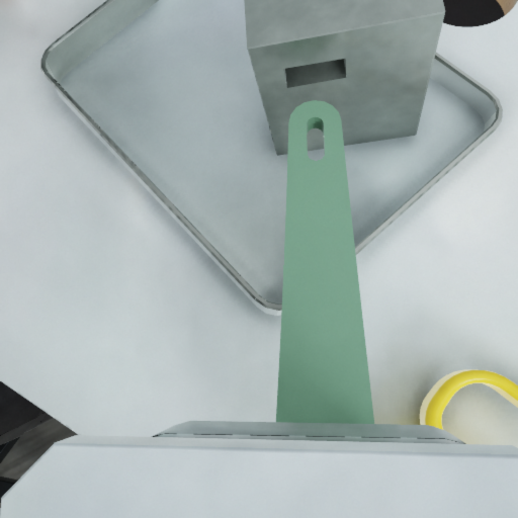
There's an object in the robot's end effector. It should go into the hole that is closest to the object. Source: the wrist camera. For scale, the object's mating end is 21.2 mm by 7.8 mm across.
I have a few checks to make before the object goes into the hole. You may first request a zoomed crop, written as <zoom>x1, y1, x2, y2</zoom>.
<zoom>180, 30, 480, 330</zoom>
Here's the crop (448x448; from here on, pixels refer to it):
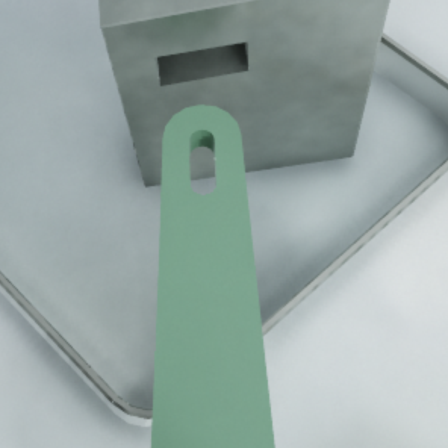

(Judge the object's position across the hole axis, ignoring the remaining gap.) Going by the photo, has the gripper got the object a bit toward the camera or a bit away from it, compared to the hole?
A bit away from the camera, 1.5 mm.

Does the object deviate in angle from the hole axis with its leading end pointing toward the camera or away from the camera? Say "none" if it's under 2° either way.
none

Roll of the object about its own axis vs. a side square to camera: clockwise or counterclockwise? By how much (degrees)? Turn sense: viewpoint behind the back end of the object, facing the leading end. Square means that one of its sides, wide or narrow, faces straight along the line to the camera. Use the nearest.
Clockwise, 1.6°

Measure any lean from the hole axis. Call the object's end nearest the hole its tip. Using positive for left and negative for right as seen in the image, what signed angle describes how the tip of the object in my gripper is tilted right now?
-3.7°

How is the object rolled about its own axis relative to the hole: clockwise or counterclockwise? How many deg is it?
Clockwise, 4.5°

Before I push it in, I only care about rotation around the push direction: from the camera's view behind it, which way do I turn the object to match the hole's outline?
Counterclockwise

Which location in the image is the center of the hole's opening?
(202, 64)

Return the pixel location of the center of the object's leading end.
(200, 113)

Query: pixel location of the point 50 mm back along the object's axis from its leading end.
(206, 278)

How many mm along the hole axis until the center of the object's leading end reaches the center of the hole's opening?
15.1 mm

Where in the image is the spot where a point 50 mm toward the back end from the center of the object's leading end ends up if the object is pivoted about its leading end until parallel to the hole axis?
(219, 278)

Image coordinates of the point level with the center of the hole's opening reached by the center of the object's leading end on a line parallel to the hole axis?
(195, 69)

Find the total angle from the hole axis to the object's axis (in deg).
3.8°
